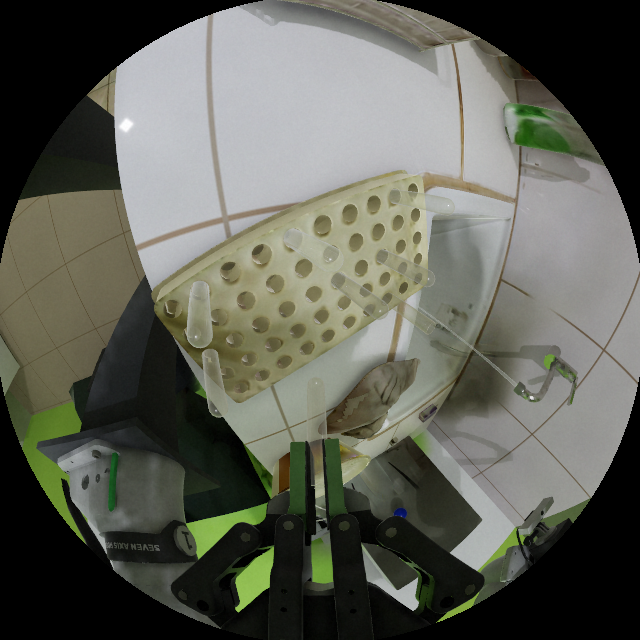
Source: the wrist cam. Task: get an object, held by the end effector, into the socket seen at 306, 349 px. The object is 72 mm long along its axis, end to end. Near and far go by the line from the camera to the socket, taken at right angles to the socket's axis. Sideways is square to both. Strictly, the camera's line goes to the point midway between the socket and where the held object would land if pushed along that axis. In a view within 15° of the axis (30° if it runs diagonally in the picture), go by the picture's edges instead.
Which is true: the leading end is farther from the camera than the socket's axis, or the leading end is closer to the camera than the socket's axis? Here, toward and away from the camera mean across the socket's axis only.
Closer
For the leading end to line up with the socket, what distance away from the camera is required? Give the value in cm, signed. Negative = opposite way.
0.8
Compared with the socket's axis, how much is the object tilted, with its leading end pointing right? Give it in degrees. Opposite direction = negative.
24
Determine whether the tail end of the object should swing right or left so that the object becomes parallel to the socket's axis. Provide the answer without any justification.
Right
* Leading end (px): [315, 378]
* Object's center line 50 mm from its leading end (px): [317, 449]
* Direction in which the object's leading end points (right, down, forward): [-0.03, -0.60, 0.80]
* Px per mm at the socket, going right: 1.2
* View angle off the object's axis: 52 degrees
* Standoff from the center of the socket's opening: 3.6 cm
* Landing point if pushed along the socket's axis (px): [295, 347]
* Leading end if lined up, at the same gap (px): [327, 379]
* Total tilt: 25 degrees
